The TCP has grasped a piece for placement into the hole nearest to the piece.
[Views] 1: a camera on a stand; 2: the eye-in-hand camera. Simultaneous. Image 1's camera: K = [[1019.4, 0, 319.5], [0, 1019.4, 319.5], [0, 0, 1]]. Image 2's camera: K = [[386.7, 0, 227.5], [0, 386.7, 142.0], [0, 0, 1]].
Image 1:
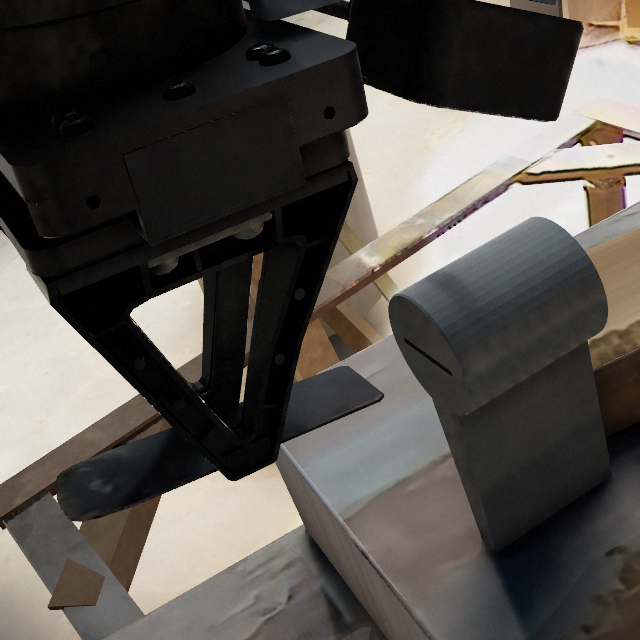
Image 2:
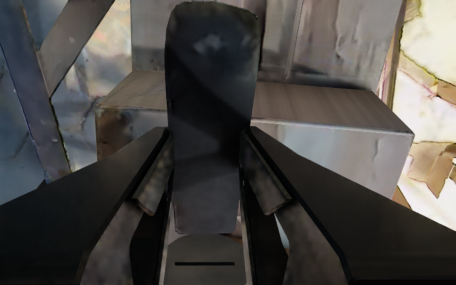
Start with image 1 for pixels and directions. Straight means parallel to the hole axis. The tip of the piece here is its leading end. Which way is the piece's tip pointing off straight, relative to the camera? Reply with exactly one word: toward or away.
away
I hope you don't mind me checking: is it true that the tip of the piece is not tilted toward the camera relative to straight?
Yes
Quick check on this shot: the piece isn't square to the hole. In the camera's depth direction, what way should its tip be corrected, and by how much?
Toward the camera, 6°
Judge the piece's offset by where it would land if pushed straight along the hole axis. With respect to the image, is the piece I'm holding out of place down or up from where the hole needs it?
up
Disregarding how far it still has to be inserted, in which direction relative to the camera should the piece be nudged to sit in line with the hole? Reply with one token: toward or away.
away
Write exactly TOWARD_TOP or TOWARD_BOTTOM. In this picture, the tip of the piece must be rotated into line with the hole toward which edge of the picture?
TOWARD_TOP
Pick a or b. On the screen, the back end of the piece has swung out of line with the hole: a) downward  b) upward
b
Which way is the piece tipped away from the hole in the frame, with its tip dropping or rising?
dropping
